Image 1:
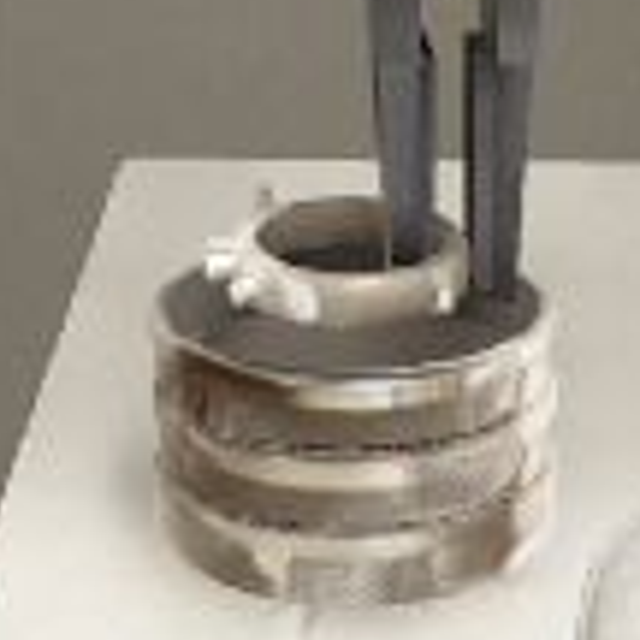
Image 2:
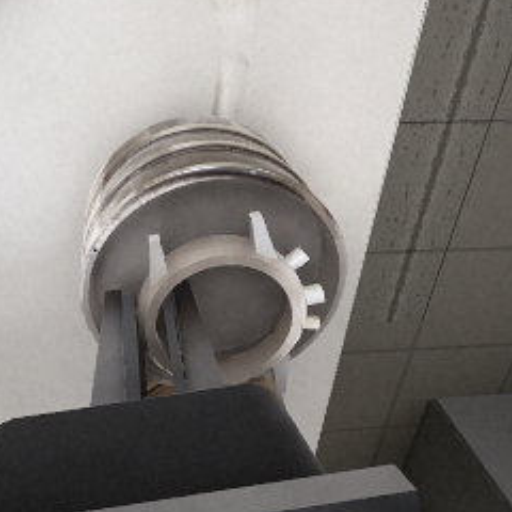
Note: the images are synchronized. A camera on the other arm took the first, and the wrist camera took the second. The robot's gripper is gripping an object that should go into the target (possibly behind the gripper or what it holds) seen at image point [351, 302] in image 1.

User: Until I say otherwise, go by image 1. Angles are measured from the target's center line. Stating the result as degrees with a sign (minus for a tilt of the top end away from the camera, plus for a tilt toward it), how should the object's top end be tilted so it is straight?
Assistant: -3.3°
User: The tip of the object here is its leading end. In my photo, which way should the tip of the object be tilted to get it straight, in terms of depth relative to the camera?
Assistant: Toward the camera
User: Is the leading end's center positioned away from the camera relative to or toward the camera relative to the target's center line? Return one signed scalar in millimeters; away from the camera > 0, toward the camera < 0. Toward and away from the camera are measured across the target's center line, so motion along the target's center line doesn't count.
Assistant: +1
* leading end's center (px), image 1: (350, 285)
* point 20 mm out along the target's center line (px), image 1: (350, 190)
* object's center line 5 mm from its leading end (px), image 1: (350, 257)
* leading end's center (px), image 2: (217, 302)
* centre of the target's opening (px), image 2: (215, 293)
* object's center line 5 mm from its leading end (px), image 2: (221, 314)
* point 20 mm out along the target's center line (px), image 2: (231, 349)
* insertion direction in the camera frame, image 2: [-0.08, -0.49, 0.87]
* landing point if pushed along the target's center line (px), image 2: (215, 295)
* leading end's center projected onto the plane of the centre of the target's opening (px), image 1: (350, 301)
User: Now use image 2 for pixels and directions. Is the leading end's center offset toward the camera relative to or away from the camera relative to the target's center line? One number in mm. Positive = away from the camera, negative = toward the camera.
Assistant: +1
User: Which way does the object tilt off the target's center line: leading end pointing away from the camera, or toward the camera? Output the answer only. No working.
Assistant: away
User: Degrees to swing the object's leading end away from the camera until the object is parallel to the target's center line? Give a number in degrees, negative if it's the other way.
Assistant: -3.3
